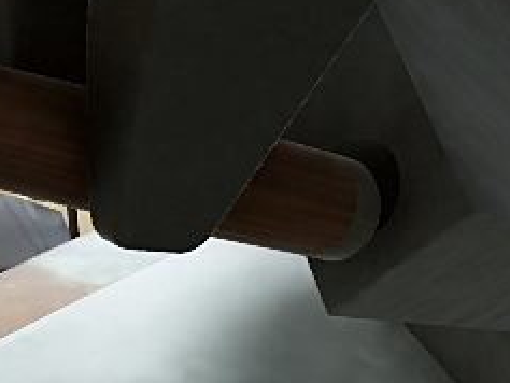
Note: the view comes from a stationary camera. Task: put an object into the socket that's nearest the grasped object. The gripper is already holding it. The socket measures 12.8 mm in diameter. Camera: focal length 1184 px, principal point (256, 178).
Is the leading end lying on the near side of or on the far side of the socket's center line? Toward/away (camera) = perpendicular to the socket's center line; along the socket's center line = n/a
Near side
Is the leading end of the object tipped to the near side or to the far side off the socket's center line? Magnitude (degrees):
1.6° to the far side
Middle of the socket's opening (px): (358, 187)
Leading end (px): (347, 211)
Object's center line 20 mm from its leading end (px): (229, 183)
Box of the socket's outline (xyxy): [318, 135, 400, 240]
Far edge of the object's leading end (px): (311, 204)
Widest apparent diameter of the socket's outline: 106 px
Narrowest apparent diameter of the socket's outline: 80 px
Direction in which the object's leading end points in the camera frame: [0.67, 0.17, 0.72]
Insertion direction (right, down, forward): [0.70, 0.14, 0.70]
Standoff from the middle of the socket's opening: 4.3 mm
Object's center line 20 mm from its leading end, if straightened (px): (224, 188)
